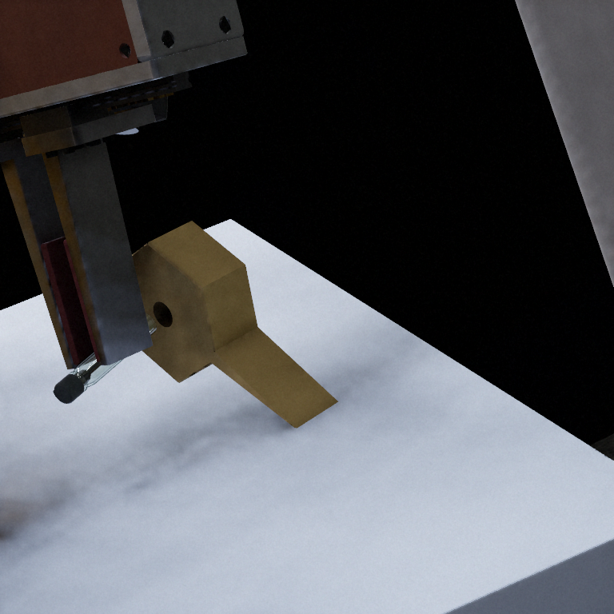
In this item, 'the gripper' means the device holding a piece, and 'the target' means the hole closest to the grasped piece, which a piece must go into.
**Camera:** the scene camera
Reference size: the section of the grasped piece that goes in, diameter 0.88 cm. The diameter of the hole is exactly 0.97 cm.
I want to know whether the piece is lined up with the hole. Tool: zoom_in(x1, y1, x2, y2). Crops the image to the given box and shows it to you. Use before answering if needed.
zoom_in(130, 260, 230, 360)
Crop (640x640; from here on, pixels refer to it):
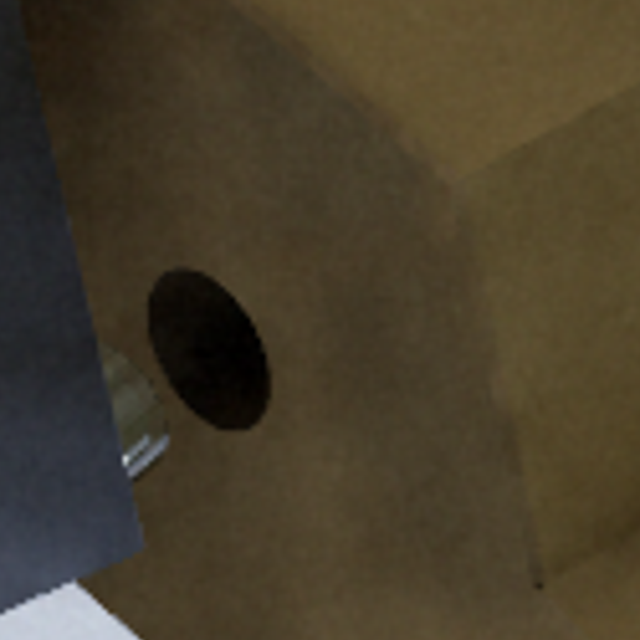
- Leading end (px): (108, 399)
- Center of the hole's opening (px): (208, 350)
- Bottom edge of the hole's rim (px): (251, 428)
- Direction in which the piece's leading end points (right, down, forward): [0.52, -0.50, 0.69]
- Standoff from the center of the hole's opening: 7.9 mm
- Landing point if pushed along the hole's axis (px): (213, 342)
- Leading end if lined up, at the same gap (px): (103, 406)
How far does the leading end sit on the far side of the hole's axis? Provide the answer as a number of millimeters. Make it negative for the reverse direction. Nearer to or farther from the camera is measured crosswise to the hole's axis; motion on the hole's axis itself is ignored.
-0.8
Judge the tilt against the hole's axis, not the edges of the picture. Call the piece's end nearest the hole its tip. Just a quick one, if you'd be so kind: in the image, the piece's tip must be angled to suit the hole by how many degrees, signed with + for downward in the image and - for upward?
+10°
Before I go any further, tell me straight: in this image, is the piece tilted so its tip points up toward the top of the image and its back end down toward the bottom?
Yes
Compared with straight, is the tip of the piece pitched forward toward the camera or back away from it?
The tip is pitched back away from the camera.
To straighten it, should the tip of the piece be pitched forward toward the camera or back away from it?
The tip should be pitched forward toward the camera.
